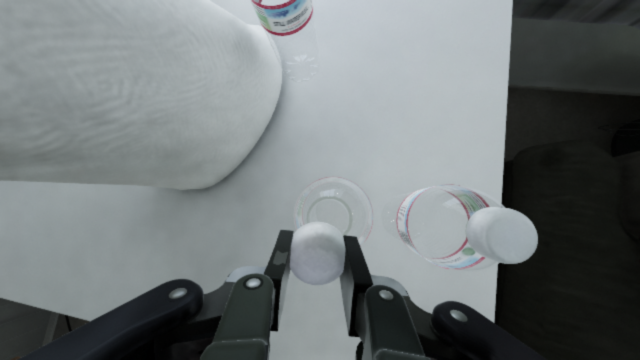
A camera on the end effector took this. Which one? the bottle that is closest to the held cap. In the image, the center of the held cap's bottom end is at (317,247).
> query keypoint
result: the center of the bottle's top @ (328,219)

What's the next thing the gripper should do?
Swing the held cap's rear end 6° left and 18° up in the image, pivoting on its leading end. Shift the held cap 4.8 mm right and 13.5 mm up in the image. Then slide it straight on.
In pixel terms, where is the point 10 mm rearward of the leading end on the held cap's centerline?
(317,258)
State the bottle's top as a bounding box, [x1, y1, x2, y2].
[308, 199, 348, 240]
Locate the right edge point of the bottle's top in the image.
(348,219)
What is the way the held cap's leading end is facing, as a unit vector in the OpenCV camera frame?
[-0.01, -0.19, 0.98]
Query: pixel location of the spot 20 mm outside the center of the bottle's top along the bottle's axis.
(325,222)
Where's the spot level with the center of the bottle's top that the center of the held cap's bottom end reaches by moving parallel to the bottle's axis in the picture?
(319,244)
